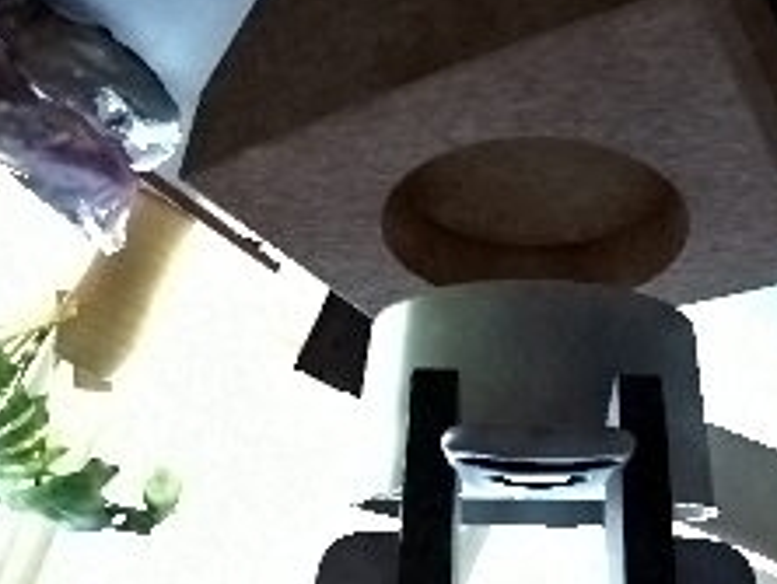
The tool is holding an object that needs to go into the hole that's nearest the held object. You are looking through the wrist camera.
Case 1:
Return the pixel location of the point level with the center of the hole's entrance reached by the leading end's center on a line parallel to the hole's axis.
[535, 217]

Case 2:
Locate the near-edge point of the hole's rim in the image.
[535, 137]

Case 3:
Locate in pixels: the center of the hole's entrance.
[535, 233]

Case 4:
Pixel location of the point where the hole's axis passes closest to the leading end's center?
[534, 344]

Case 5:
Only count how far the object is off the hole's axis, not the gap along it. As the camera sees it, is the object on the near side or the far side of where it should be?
the near side

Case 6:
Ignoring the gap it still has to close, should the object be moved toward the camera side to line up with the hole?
No

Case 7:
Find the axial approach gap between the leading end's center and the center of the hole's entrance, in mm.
33.0

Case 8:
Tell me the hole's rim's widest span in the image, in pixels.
309

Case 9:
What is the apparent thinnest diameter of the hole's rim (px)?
169

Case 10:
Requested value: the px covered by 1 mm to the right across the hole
3.7

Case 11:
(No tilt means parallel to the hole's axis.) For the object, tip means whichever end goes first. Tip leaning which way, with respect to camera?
Toward the camera.

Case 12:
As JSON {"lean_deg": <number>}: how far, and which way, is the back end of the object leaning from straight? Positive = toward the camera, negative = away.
{"lean_deg": -11}

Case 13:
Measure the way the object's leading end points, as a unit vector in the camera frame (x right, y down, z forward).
[0.03, -0.95, 0.30]

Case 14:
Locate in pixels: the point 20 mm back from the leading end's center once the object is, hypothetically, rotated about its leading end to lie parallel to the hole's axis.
[533, 405]

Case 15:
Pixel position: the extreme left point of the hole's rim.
[381, 233]

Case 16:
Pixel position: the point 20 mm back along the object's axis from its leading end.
[532, 410]

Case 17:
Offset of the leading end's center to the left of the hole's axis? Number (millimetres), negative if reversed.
+0.1
